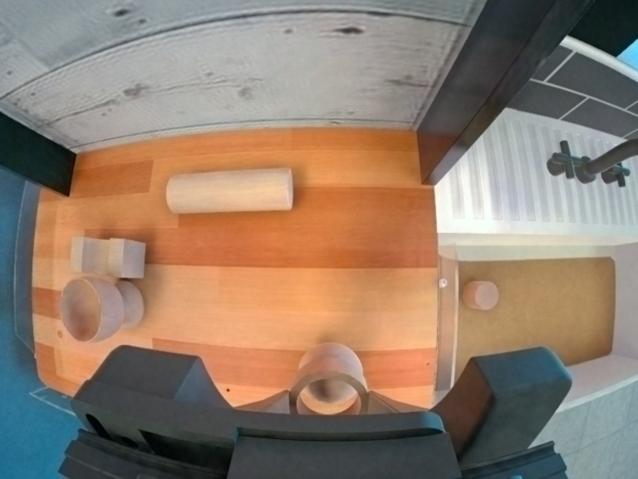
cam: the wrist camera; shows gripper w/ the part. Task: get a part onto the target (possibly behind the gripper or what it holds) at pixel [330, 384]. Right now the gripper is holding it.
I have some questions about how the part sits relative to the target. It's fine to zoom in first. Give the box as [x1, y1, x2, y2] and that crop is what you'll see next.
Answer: [290, 320, 430, 460]
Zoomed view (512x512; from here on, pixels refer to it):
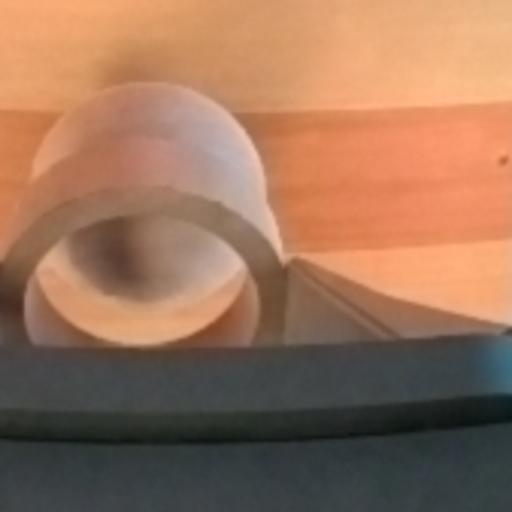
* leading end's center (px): [141, 258]
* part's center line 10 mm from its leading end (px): [141, 293]
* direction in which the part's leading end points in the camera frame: [0.03, -0.05, 1.00]
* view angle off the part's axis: 31 degrees
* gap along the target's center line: 8.3 mm
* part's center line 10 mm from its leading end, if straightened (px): [141, 283]
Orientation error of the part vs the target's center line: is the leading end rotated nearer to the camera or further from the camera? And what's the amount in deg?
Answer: 10 degrees nearer
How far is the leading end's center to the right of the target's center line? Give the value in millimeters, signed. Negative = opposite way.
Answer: -0.8
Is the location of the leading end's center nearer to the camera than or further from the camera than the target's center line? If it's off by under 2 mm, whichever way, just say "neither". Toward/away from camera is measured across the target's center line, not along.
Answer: neither
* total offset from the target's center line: 1.1 mm
